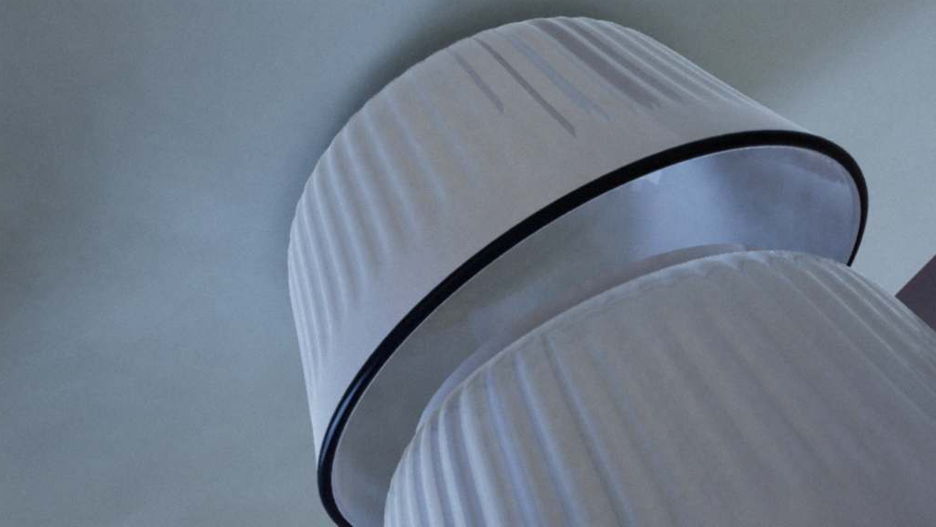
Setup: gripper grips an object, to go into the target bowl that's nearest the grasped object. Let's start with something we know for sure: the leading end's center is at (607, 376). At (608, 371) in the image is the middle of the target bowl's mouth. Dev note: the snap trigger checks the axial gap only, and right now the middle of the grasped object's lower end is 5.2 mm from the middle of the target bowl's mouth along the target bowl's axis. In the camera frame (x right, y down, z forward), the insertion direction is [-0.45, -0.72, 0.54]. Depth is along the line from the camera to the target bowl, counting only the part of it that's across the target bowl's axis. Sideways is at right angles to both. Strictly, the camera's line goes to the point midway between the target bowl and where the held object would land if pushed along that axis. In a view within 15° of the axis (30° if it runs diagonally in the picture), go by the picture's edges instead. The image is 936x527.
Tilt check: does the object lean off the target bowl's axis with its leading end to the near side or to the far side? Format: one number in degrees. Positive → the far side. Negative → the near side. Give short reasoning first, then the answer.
Leading end at (607, 376)
20 mm back along its center line: (660, 477)
If it were straight, that would be at (670, 471)
The difference has a component of 0.5 px to the far side
At about 1.94 px/mm, that's 0.5 / 1.94 = 0.3 mm
Its back end leans asin(0.3 / 20) = 1° that way, so its leading end points to the near side
Answer: -1

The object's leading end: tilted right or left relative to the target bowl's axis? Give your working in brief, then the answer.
Leading end at (607, 376)
20 mm back along its center line: (660, 477)
If it were straight, that would be at (670, 471)
The difference has a component of 11.7 px left
At about 6.14 px/mm, that's 11.7 / 6.14 = 1.9 mm
Its back end leans asin(1.9 / 20) = 5° that way, so its leading end points right
Answer: right

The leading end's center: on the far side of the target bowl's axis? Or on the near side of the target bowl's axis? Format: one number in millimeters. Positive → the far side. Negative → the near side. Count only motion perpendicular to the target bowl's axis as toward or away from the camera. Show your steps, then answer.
Leading end at (607, 376), target bowl at (608, 371)
Gap along the axis ≈ 5.2 mm
Pushed straight in, it lands at (592, 353)
Its miss has a component of 24.3 px to the near side
Scale that way ≈ 2.32 px/mm
Offset = 24.3 / 2.32 = 10.5 mm
Answer: -10.5

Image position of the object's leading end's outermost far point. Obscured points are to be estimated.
(646, 434)

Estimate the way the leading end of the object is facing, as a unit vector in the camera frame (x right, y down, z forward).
[-0.37, -0.77, 0.52]

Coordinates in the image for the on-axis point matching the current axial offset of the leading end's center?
(623, 393)

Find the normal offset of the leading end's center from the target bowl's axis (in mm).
10.5 mm
